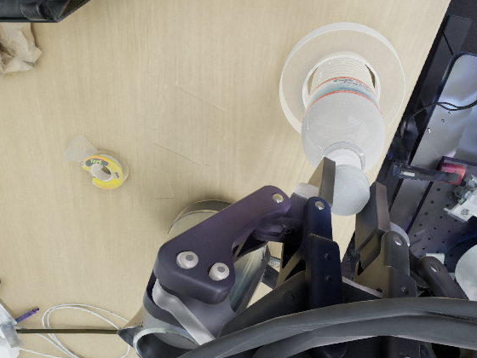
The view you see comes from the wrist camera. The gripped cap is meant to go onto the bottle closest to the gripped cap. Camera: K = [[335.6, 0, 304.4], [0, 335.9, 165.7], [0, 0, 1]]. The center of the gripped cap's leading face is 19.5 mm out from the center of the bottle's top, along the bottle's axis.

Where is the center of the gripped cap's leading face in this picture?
(344, 185)
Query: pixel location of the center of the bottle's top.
(343, 171)
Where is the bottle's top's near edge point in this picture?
(343, 155)
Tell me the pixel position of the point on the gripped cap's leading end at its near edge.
(343, 164)
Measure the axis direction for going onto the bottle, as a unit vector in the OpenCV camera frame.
[0.09, -0.51, 0.86]
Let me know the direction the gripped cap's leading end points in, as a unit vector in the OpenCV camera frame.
[0.07, -0.46, 0.88]
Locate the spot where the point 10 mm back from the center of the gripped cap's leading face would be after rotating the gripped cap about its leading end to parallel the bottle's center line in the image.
(344, 196)
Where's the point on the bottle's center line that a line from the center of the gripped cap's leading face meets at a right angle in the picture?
(343, 189)
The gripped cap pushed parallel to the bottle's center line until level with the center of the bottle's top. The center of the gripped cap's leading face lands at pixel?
(343, 168)
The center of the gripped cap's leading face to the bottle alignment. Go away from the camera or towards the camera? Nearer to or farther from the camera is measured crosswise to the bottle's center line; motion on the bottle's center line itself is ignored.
away
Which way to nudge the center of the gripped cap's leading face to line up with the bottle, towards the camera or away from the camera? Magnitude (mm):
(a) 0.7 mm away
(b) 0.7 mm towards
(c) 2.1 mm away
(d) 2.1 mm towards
c
